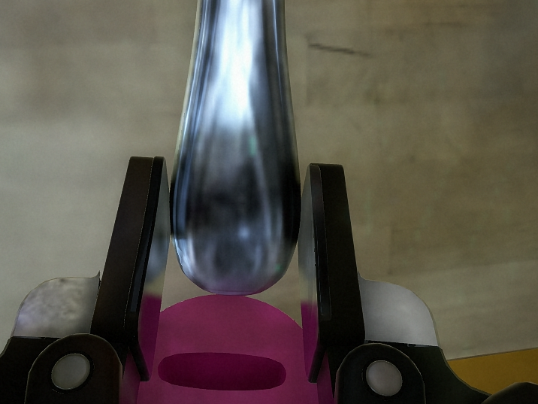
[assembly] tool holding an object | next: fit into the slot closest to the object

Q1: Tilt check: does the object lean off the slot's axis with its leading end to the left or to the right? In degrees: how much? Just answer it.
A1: Right, 1°
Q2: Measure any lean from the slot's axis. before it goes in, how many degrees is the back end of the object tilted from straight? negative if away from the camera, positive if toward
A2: -9°
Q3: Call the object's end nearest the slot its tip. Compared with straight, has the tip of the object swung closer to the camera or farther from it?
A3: closer
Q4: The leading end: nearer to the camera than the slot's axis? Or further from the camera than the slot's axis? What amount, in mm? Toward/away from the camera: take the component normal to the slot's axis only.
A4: Further, 6 mm
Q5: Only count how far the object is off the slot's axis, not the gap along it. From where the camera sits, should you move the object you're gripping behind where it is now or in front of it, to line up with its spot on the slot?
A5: In front
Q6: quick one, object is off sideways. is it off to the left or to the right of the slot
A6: to the right
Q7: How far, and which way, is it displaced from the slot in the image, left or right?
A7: 2 mm right
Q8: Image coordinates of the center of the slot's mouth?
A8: [222, 370]
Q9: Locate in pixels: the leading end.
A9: [232, 293]
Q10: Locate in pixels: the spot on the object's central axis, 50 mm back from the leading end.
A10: [240, 83]
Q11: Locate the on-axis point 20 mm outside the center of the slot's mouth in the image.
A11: [224, 319]
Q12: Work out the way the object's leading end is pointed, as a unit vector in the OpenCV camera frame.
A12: [-0.05, 0.88, 0.48]
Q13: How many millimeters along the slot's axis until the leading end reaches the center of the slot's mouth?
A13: 22 mm
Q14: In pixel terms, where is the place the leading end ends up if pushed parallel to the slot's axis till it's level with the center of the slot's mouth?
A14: [229, 351]
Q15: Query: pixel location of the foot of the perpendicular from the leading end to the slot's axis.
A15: [224, 312]
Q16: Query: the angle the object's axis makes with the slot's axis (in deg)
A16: 9°
